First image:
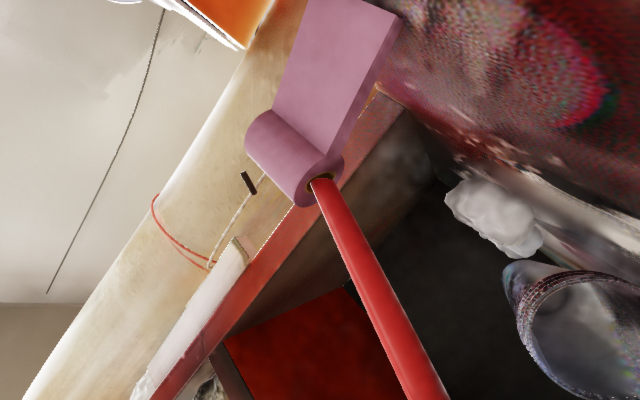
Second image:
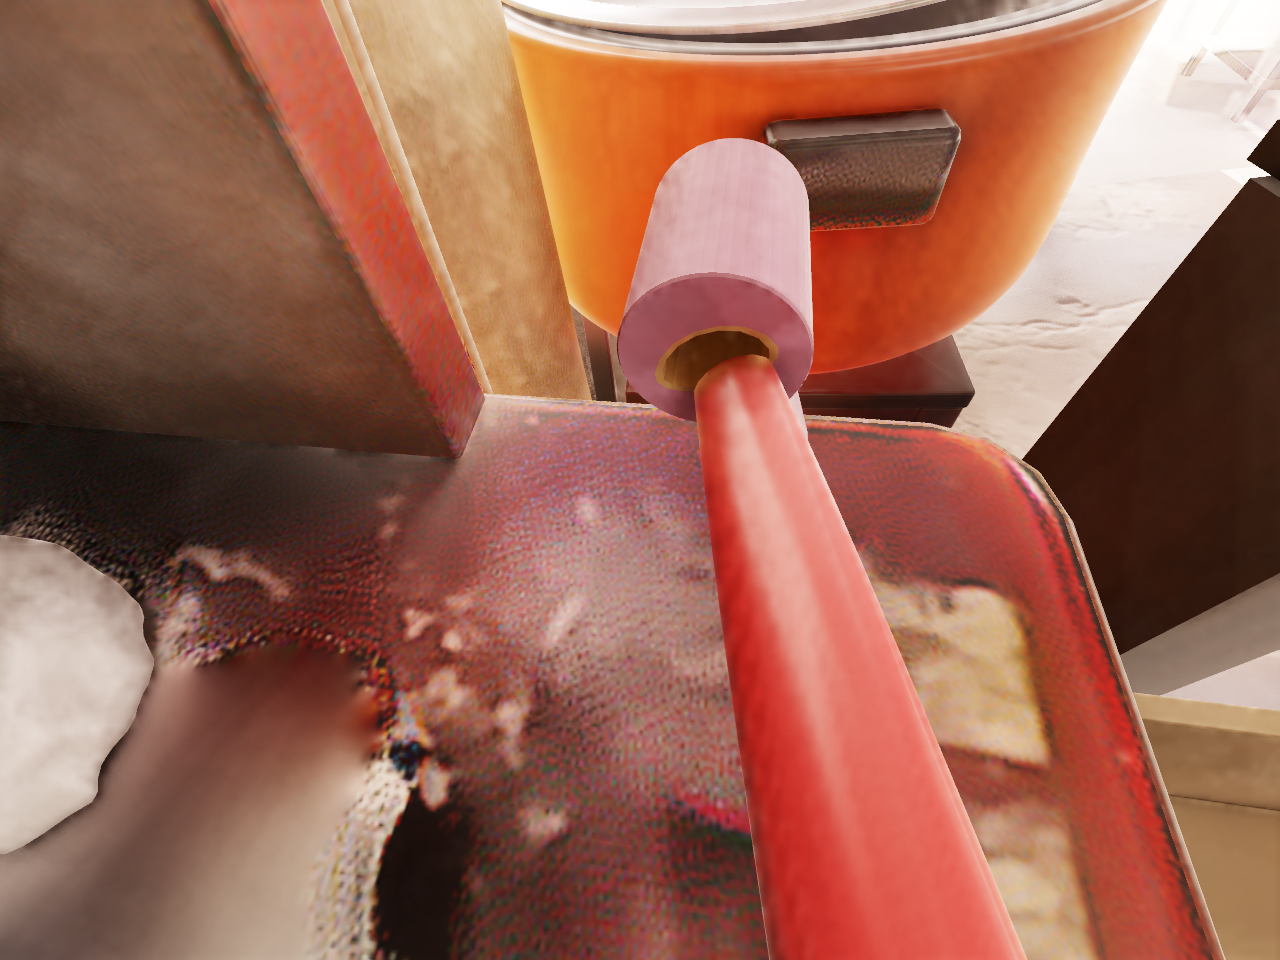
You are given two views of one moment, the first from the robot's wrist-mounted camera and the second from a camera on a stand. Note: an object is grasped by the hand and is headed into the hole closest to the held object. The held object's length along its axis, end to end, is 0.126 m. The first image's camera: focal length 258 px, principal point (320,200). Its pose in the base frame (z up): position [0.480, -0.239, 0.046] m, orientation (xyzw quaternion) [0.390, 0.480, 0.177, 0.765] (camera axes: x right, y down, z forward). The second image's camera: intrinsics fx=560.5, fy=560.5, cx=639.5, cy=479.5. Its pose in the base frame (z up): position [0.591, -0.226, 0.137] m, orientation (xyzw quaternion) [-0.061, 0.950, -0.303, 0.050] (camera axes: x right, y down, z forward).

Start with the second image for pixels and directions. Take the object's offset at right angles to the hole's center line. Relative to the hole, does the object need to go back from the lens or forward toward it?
Forward toward the lens, 1.2 mm.

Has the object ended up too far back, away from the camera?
Yes

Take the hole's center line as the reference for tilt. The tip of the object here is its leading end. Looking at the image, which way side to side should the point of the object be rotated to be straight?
Right

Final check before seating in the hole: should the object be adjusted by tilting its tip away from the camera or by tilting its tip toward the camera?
It should be adjusted by tilting its tip 15.7° toward the camera.
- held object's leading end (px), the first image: (321,181)
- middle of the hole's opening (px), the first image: (320,182)
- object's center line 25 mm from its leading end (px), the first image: (343,224)
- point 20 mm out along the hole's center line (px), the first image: (348,208)
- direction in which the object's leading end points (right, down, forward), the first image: [-0.38, -0.79, 0.48]
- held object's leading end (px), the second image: (730,374)
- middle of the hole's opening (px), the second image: (711,360)
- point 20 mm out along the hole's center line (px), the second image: (701,449)
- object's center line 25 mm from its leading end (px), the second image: (753,461)
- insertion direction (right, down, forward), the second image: [0.15, -0.81, 0.57]
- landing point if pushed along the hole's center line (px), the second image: (731,366)
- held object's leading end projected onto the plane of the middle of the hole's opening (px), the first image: (318,179)

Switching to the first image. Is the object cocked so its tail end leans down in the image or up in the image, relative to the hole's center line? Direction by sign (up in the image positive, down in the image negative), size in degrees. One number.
-17.0

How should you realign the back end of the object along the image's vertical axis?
Tilt it up
